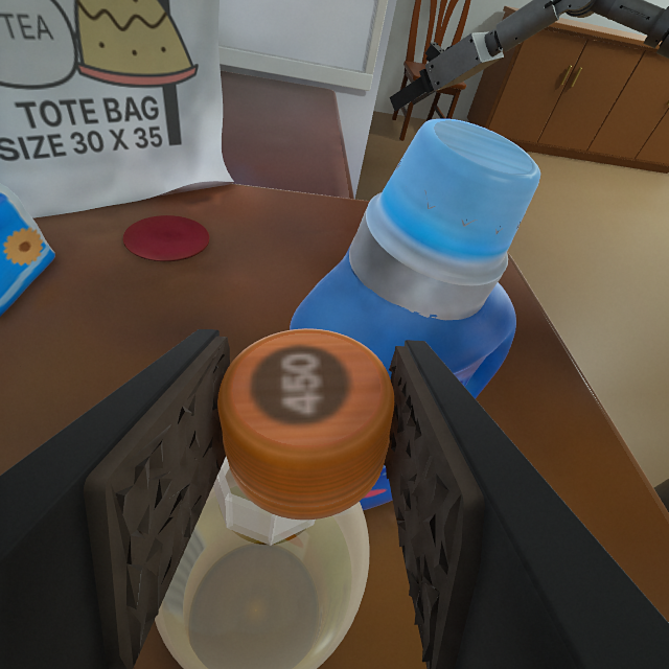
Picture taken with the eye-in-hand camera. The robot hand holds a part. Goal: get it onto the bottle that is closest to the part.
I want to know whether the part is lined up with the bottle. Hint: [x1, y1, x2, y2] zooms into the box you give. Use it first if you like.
[140, 270, 470, 600]
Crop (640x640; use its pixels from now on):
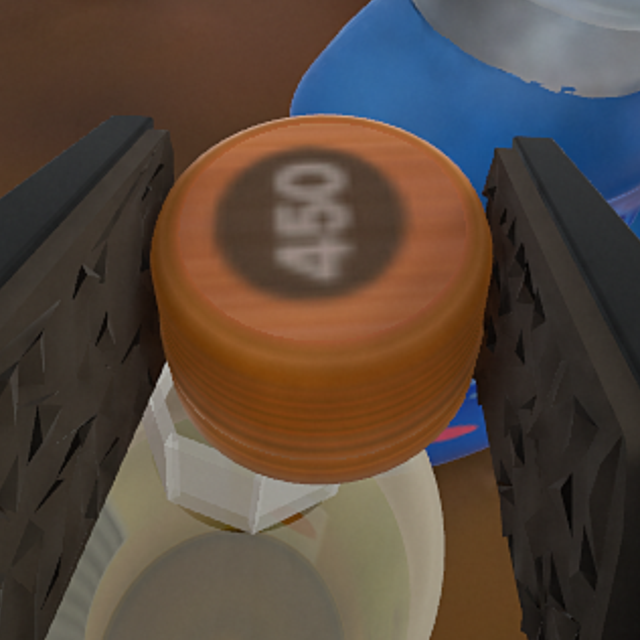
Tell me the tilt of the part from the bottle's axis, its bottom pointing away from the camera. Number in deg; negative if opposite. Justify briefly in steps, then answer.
Bottom at (324, 335)
10 mm back along its center line: (324, 277)
If it were straight, that would be at (336, 282)
The difference has a component of 3.5 px away from the camera
At about 8.69 px/mm, that's 3.5 / 8.69 = 0.4 mm
Its tail end leans asin(0.4 / 10) = 2° that way, so its bottom points towards the camera
Answer: -2
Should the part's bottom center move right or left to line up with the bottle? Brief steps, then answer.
Bottom at (324, 335), bottle at (262, 356)
Gap along the axis ≈ 5.1 mm
Pushed straight on, it lands at (319, 359)
Its miss has a component of 56.9 px right
Scale that way ≈ 9.14 px/mm
Offset = 56.9 / 9.14 = 6.2 mm
Answer: Left
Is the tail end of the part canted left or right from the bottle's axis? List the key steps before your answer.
Bottom at (324, 335)
10 mm back along its center line: (324, 277)
If it were straight, that would be at (336, 282)
The difference has a component of 13.0 px left
At about 10.3 px/mm, that's 13.0 / 10.3 = 1.3 mm
Its tail end leans asin(1.3 / 10) = 7° that way, so its bottom points right
Answer: Left
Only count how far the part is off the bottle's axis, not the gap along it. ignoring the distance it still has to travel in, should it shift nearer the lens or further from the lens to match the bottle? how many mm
nearer the lens, 0.7 mm
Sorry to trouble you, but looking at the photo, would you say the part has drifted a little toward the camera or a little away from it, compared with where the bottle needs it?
away
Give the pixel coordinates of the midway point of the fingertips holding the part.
(328, 247)
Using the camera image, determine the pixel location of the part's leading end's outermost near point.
(302, 486)
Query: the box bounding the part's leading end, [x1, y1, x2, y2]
[171, 221, 474, 487]
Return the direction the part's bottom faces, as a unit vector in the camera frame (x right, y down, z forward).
[-0.04, 0.74, 0.67]
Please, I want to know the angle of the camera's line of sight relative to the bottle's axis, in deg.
28 degrees
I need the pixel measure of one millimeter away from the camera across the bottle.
8.5
